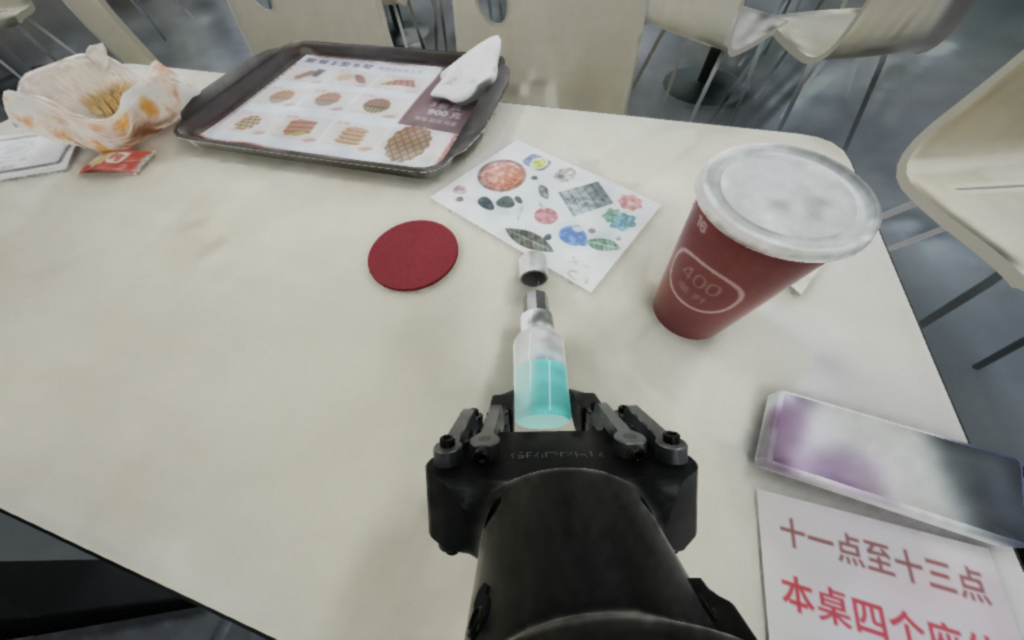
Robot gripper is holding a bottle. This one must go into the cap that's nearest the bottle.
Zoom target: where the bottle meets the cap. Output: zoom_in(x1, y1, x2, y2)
zoom_in(410, 180, 610, 380)
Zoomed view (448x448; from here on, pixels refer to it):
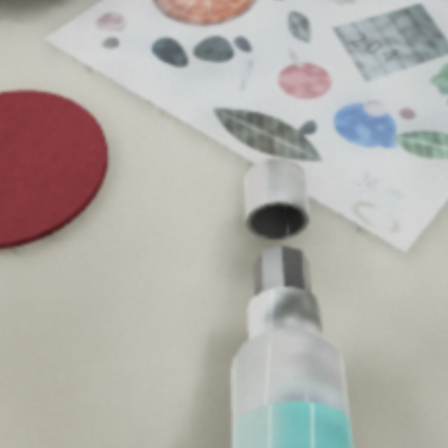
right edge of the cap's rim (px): (304, 219)
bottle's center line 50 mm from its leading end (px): (288, 385)
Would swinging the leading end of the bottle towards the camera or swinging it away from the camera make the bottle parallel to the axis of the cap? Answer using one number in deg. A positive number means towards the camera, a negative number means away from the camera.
5
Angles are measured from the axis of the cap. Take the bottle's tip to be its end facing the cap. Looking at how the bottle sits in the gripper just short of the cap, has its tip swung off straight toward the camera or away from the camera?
Its tip has swung 5° away from the camera.
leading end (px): (281, 263)
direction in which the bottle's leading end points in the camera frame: [-0.01, -0.83, 0.56]
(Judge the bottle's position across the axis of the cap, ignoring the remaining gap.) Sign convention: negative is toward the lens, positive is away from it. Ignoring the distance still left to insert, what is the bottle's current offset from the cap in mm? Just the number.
-13
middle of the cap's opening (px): (277, 221)
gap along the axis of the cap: 2.8 cm
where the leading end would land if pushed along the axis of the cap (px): (277, 200)
